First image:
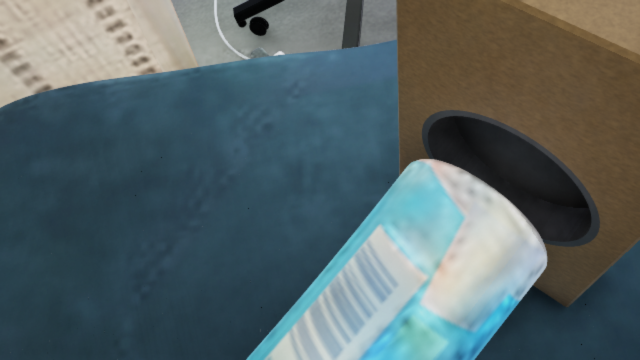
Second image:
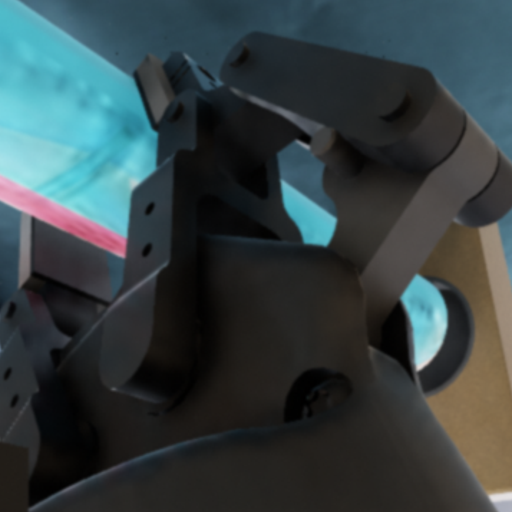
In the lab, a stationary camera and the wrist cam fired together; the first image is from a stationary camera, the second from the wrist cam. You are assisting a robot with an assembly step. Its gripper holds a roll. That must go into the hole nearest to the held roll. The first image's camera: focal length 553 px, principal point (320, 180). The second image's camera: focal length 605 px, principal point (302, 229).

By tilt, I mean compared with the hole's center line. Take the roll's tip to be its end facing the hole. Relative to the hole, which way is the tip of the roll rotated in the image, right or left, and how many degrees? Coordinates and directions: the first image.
Right, 2 degrees
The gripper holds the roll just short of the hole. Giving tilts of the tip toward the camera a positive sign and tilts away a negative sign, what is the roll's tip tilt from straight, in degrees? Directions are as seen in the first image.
+4°
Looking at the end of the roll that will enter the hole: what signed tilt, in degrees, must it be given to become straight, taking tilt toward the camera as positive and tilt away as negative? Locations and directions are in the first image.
-4°
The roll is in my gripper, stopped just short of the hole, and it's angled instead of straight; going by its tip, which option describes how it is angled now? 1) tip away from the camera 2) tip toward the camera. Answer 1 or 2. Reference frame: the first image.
2
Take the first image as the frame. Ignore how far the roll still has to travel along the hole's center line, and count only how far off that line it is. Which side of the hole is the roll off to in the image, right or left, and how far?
Left, 1 mm
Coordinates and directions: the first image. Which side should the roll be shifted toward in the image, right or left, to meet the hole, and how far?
Right, 1 mm
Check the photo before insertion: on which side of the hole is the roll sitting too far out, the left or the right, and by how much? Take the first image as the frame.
The left, 1 mm
